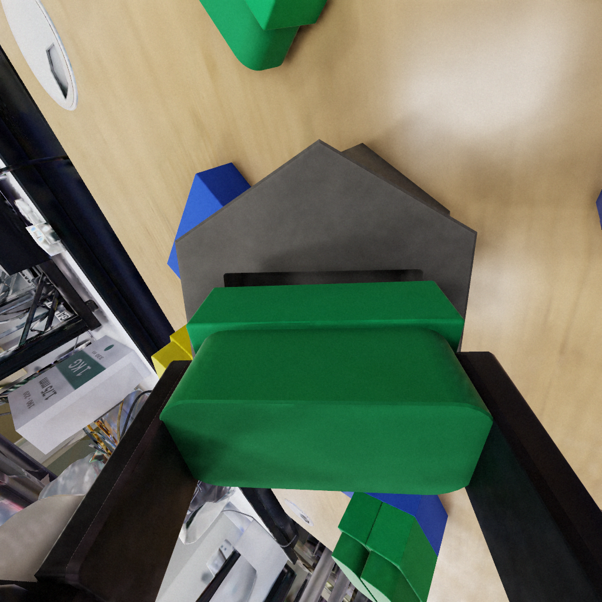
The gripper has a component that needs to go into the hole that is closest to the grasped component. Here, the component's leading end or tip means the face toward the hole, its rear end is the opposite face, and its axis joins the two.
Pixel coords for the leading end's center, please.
(321, 328)
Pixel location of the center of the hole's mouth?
(321, 319)
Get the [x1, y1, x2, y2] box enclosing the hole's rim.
[223, 269, 423, 363]
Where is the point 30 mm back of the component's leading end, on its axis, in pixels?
(320, 410)
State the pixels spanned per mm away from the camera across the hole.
2.7
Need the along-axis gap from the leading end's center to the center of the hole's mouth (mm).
10 mm
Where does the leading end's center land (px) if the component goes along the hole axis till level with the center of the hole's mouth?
(321, 318)
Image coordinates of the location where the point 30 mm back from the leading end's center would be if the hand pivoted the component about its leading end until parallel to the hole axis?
(322, 382)
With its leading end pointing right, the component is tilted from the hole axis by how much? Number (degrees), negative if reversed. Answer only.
1
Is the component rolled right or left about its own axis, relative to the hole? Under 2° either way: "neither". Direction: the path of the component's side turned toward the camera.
neither
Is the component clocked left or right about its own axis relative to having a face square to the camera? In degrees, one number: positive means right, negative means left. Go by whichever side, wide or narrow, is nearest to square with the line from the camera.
-3
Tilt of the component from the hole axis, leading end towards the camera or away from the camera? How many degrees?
Towards, 14°
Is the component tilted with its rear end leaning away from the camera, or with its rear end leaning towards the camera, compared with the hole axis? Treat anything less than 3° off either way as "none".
Away
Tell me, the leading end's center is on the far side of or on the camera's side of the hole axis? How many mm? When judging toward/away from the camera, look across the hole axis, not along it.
0 mm
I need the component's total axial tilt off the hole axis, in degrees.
14°
